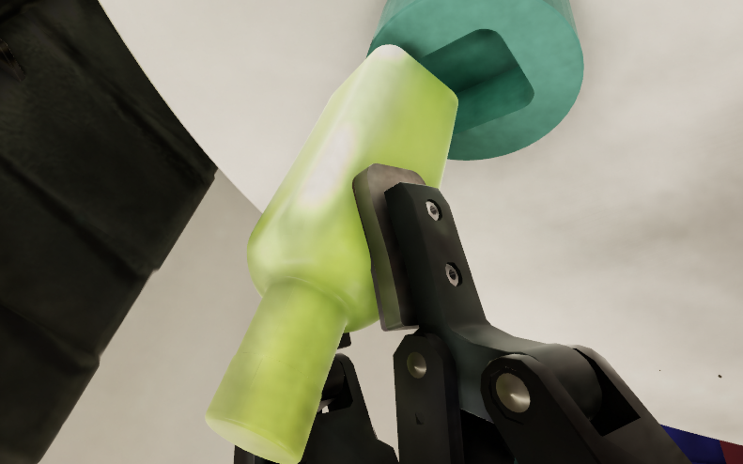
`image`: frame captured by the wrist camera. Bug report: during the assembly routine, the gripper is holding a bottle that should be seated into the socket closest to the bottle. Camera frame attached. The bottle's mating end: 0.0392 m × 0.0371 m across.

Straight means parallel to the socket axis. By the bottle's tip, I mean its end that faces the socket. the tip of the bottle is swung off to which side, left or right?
right

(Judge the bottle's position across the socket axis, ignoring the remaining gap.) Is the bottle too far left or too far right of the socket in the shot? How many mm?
Left, 25 mm

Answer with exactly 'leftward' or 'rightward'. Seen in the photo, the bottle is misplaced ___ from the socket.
leftward

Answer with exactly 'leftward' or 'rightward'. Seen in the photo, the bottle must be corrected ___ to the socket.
rightward

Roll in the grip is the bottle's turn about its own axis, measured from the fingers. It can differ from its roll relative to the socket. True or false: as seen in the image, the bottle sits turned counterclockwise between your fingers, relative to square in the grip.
True

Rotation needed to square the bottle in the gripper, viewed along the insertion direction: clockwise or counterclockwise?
Clockwise

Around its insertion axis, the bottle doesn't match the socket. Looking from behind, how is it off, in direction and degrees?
Counter-clockwise by 15.7°

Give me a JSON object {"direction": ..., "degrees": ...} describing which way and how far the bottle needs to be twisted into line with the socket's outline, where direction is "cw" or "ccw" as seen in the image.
{"direction": "cw", "degrees": 15.7}

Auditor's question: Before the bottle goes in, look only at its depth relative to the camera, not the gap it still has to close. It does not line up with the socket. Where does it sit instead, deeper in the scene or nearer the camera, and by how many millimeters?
Deeper in the scene, 2 mm

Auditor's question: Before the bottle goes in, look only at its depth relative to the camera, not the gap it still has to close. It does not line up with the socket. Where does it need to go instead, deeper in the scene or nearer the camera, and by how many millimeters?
Nearer the camera, 2 mm

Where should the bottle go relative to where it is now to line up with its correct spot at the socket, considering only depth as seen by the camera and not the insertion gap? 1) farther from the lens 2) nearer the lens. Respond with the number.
2

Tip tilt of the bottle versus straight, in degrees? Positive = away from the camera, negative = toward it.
+2.2°
